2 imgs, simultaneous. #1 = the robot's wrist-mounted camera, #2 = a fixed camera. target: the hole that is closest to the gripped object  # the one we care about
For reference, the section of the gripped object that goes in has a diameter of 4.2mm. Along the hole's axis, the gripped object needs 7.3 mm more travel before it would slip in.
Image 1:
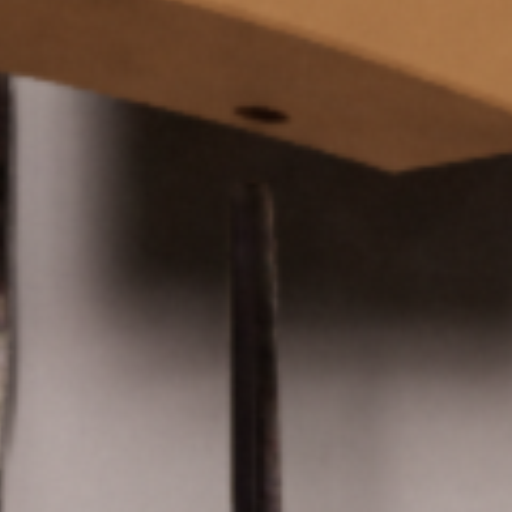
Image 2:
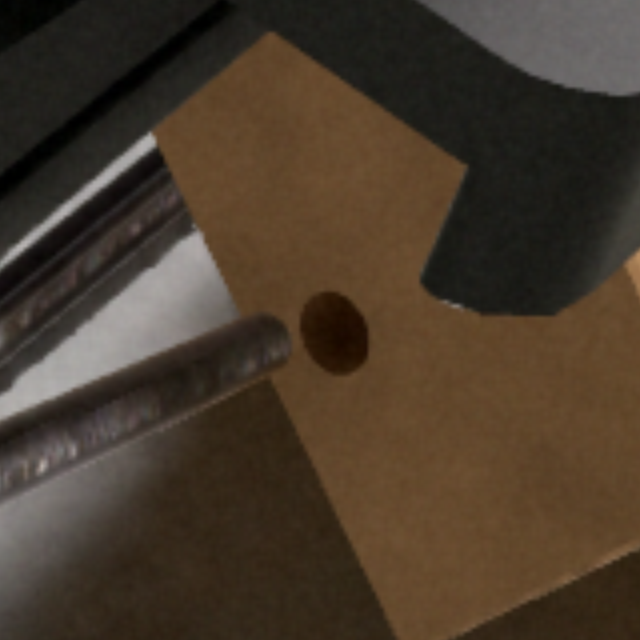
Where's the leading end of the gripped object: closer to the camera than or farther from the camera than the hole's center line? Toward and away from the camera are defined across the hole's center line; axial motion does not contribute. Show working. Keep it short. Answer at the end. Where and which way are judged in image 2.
Image 2: leading end at (273, 338), hole at (334, 333)
Image 1: leading end at (250, 183), hole at (261, 114)
Let g be the gap along the axis, d the offset away from image 2's camera, and s the offset downward in image 2
s ≈ -1.1 mm
In image 2 it looks 3.4 mm out along the axis: 0.66 g + 0.75 d = 3.4
In image 1 it looks 6.4 mm out along the axis: 0.96 g + 0.23 d + 0.13 s = 6.4
Solving: g = 7.3 mm, d = -1.9 mm
=> Closer
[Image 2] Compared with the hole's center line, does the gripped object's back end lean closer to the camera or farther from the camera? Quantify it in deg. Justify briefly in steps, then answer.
If it were straight, the gripped object would be seen about 42° from end-on
It's seen about 25° from end-on
Its back end leans 42 - 25 = 17° closer to the camera, so its leading end points farther from the camera
=> Closer, 17°
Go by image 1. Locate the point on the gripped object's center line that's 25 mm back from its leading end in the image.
(255, 445)
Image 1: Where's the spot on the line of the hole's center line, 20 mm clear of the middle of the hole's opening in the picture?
(228, 321)
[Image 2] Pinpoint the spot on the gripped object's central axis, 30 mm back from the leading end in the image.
(62, 434)
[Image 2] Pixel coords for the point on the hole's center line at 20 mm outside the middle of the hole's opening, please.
(122, 425)
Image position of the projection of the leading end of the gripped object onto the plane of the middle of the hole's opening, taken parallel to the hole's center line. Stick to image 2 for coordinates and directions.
(349, 305)
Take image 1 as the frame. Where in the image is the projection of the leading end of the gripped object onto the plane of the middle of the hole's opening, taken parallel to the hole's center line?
(262, 108)
